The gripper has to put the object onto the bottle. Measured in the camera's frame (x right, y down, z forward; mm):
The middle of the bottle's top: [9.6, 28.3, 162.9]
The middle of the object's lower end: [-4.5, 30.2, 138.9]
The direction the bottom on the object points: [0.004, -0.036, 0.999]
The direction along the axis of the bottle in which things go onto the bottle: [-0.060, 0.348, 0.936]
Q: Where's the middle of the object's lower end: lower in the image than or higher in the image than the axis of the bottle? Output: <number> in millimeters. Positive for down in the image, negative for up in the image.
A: 10.1
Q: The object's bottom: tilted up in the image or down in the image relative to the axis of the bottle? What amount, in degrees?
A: up, 22°
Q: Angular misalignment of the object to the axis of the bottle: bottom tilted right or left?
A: right
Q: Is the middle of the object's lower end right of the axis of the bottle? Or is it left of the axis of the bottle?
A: left
